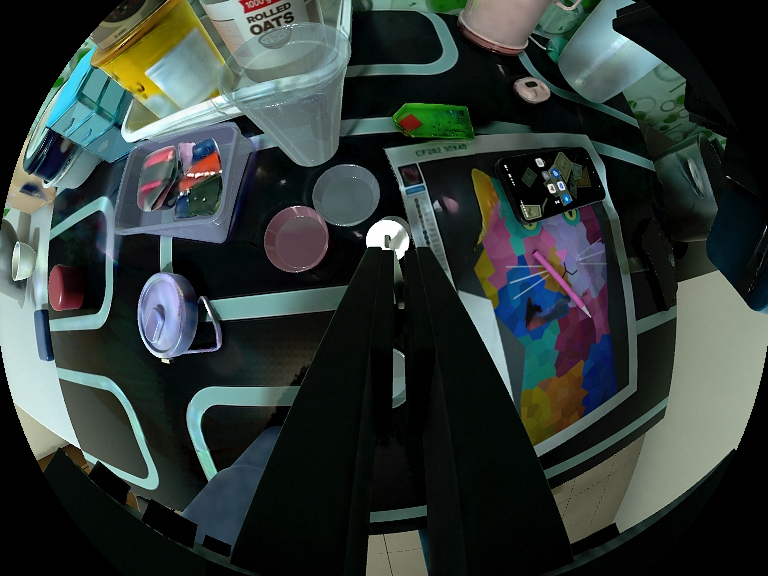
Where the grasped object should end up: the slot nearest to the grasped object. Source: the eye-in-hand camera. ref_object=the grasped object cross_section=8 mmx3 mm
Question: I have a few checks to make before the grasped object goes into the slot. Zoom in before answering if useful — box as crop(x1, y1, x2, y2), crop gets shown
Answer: crop(340, 190, 440, 290)
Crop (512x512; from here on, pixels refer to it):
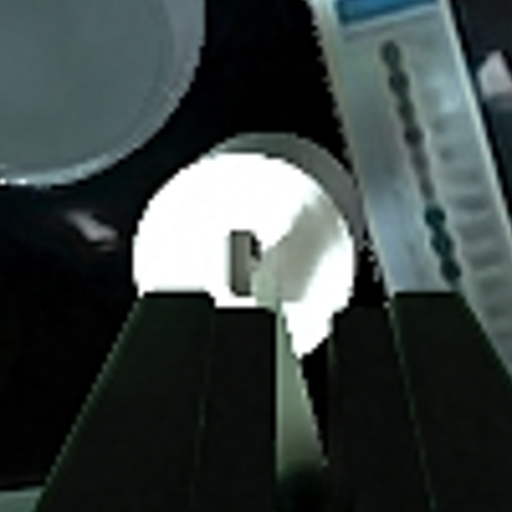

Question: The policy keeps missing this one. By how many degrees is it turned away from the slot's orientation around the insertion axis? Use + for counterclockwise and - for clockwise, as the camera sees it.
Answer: 10.2°

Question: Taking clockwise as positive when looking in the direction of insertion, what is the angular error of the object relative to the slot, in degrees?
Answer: -10.2°

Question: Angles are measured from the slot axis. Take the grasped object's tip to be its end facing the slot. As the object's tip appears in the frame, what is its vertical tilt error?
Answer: Tip tilted down

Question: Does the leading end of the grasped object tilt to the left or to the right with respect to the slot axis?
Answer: Left

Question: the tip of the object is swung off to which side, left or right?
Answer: left

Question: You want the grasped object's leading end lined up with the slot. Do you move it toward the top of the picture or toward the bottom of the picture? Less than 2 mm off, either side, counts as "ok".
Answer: Up

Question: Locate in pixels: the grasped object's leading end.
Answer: [266, 300]

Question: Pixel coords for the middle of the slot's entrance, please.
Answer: [243, 263]

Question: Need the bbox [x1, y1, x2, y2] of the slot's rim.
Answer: [226, 228, 259, 298]

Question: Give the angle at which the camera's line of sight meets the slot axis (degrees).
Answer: 12.0°

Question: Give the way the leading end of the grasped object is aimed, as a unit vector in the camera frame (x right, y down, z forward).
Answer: [0.01, -0.25, 0.97]

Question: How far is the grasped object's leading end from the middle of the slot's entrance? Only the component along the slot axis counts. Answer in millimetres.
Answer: Can't tell exactly when looking along the axis: roughly 4 to 23 mm. A look from the side would help.

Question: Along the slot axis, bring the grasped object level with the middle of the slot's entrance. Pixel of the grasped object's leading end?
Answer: [272, 289]
